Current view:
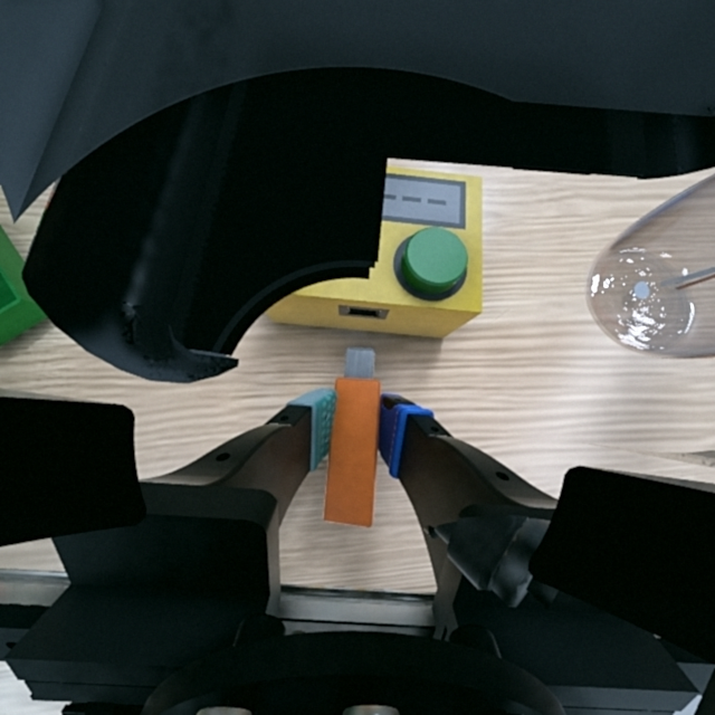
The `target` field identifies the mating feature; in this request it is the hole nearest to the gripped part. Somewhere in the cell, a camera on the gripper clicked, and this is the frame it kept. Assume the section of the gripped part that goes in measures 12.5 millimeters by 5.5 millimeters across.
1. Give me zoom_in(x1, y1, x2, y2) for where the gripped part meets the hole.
zoom_in(270, 270, 450, 450)
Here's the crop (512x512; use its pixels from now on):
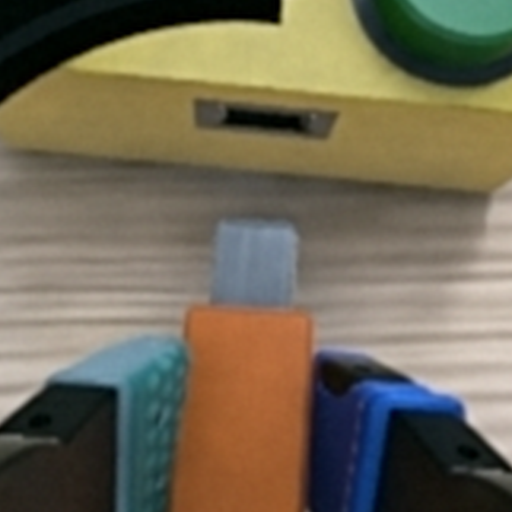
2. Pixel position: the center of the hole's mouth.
(263, 120)
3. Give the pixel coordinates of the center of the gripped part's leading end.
(258, 223)
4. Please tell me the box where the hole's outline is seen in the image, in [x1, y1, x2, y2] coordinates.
[220, 108, 309, 131]
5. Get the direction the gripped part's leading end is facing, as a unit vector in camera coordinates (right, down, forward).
[0.07, -0.98, 0.18]
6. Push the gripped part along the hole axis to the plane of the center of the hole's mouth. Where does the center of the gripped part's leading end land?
(267, 111)
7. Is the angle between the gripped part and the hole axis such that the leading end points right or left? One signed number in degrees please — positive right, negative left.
0
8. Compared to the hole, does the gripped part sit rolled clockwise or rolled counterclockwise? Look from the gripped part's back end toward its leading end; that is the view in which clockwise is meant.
counterclockwise
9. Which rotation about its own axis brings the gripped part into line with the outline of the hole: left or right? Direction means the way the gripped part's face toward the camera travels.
right
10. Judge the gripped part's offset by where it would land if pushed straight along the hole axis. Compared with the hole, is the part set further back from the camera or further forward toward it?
Further forward
